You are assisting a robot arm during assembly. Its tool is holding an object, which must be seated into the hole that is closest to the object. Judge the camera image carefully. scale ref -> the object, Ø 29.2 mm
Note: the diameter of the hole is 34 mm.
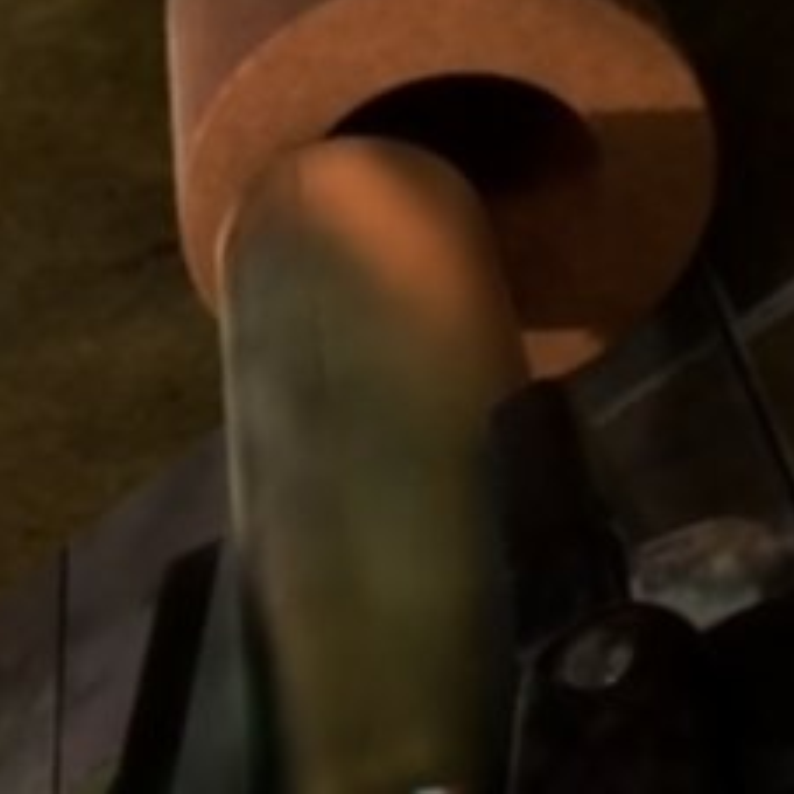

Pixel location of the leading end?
(353, 246)

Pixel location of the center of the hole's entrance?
(452, 205)

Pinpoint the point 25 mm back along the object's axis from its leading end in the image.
(380, 405)

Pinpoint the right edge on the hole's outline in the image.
(608, 169)

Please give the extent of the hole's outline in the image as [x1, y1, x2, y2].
[294, 72, 609, 327]

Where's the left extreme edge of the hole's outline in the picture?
(296, 242)

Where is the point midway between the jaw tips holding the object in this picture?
(413, 554)

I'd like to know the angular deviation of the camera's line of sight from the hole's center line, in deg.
38

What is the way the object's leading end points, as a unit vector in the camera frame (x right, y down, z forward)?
[-0.07, -0.50, 0.86]

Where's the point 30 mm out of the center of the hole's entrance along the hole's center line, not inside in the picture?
(507, 400)

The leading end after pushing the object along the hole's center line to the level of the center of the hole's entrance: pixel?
(351, 237)

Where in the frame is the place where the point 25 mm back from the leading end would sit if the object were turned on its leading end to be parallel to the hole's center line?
(385, 409)

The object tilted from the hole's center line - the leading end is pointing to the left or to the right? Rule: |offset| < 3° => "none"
none

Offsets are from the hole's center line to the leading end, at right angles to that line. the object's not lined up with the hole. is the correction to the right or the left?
to the right

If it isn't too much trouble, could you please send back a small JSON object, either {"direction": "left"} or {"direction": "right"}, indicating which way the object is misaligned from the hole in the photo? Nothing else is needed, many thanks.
{"direction": "left"}

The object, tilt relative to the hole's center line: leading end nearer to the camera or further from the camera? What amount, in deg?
2° further

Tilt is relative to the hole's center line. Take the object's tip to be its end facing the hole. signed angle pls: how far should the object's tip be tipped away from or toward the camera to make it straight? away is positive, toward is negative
-2°
